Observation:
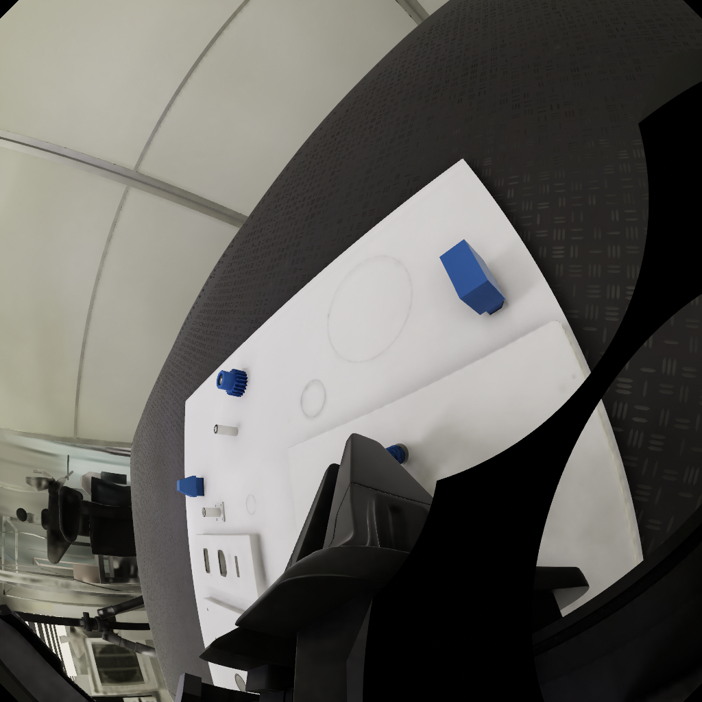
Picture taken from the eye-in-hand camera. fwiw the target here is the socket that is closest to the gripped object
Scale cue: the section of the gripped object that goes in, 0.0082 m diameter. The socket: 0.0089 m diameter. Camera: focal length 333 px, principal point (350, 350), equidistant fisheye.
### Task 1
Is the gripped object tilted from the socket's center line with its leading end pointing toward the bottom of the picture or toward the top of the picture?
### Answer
Up

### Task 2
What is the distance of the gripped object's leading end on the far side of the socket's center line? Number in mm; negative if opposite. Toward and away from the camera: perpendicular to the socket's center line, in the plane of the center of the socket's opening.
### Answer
0.1

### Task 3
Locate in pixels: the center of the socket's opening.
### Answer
(399, 454)

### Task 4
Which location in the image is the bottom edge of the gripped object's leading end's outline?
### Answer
(397, 464)

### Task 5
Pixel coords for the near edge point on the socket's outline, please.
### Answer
(408, 454)

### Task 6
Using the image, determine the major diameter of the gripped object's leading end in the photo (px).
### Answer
20 px

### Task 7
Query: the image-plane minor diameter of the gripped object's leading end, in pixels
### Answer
17 px

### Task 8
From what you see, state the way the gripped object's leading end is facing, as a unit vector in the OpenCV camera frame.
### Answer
[0.60, 0.02, 0.80]

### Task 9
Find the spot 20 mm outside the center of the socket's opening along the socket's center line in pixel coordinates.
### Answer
(365, 454)

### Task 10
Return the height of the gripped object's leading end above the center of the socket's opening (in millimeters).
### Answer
1.7 mm

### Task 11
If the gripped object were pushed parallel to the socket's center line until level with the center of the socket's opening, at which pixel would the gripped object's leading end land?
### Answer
(398, 454)

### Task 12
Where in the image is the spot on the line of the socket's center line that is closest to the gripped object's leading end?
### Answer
(396, 454)
